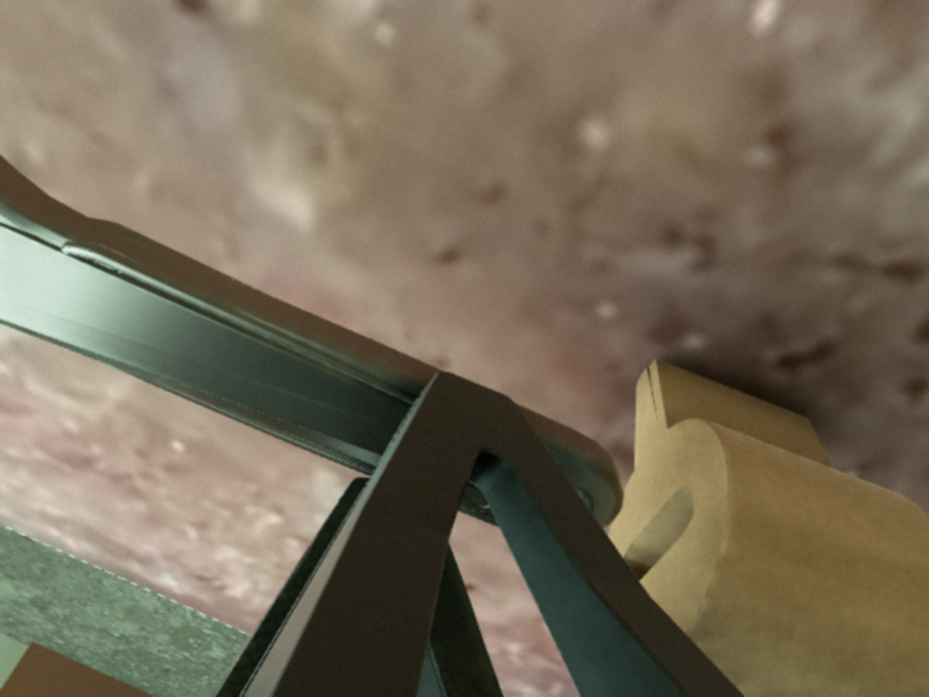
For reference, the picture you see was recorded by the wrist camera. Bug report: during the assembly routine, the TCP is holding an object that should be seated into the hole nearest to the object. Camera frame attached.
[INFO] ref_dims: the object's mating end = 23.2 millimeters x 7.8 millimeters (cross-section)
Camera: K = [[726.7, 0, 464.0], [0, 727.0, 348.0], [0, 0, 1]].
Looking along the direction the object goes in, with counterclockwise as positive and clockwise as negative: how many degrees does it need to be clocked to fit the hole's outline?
-2°

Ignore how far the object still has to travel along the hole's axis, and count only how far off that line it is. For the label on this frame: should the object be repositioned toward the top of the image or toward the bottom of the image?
Bottom

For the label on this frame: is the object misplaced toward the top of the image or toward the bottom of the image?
Top

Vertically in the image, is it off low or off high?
High

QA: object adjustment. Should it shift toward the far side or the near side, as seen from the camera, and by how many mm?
Far side, 2 mm

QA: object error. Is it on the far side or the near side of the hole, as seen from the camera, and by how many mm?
Near side, 2 mm

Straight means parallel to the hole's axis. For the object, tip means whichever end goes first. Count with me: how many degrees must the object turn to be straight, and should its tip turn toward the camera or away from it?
15 degrees, toward the camera.

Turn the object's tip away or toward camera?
toward

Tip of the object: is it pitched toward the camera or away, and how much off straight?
Away, 15°

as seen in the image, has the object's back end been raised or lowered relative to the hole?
it's been raised.
